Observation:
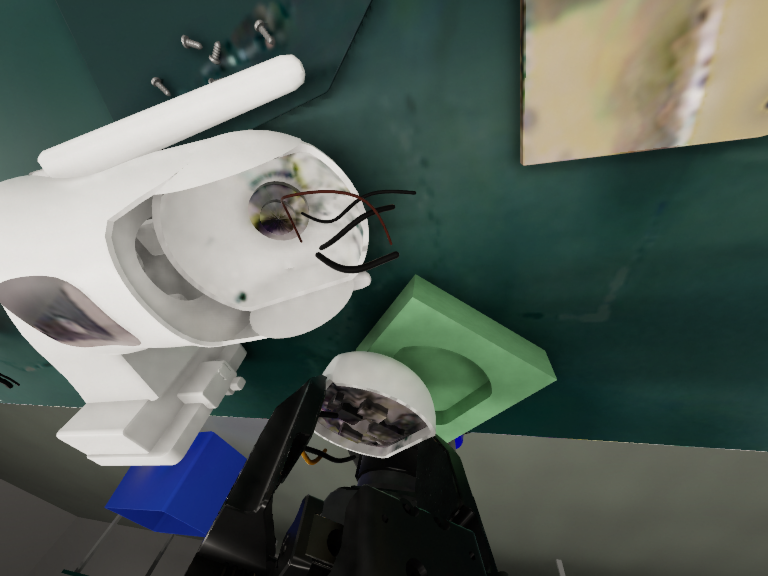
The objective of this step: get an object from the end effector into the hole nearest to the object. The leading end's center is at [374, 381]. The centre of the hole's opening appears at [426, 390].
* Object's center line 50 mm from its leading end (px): [350, 468]
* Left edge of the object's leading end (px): [328, 371]
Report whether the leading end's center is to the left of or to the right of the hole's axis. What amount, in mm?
Left, 33.6 mm
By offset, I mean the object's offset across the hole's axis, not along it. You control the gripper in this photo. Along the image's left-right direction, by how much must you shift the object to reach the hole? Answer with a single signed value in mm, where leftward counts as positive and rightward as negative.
-33.6 mm
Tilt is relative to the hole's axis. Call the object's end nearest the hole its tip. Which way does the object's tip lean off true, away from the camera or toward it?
Toward
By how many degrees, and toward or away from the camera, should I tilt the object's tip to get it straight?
4 degrees, away from the camera.
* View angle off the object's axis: 59 degrees
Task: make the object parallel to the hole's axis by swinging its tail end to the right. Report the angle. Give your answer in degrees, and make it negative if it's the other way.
3
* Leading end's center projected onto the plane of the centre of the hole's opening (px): [376, 373]
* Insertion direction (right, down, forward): [0.16, -0.56, 0.81]
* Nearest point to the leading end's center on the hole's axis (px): [425, 397]
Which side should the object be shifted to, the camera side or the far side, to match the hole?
The far side, 8.2 mm.
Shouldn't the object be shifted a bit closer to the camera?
No
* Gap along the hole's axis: 5.9 mm
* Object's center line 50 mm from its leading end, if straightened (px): [355, 466]
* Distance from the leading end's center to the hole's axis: 34.6 mm
